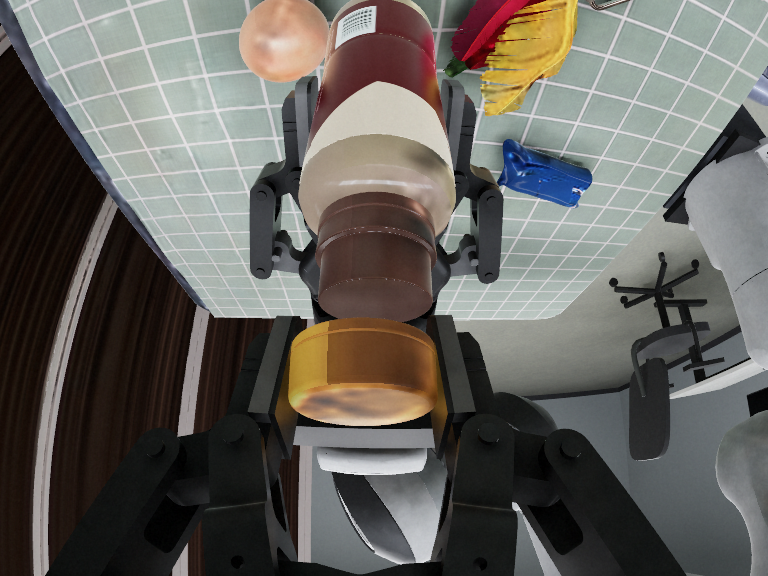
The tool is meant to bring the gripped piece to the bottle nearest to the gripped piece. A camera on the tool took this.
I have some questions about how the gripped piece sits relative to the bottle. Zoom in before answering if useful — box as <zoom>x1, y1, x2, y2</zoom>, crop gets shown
<zoom>260, 250, 480, 470</zoom>
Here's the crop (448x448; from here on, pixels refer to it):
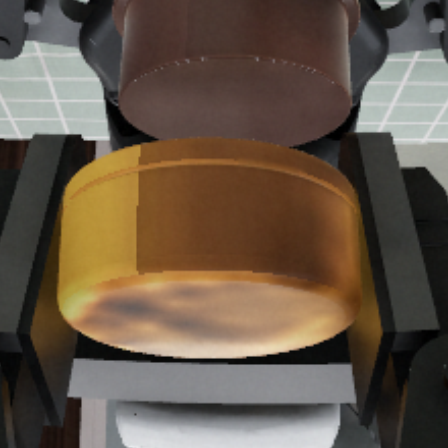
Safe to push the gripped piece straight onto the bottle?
Not yet. Tilt the gripped piece's rear end 8° to the far side, pivoting on its leading end. Shift the gripped piece 3.3 mm right and 2.9 mm to the far side. Then guide it straight on.
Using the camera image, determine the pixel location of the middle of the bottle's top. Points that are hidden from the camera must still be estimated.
(234, 112)
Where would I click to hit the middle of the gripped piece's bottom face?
(209, 208)
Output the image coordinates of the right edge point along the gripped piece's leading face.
(354, 207)
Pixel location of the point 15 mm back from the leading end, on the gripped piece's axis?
(209, 313)
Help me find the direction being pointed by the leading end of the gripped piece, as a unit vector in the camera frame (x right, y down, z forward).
[-0.02, -0.83, 0.56]
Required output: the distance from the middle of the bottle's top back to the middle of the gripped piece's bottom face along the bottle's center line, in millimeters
15.7 mm
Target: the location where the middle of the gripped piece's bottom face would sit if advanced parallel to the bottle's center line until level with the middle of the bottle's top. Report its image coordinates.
(211, 103)
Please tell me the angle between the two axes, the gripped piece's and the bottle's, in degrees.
8°
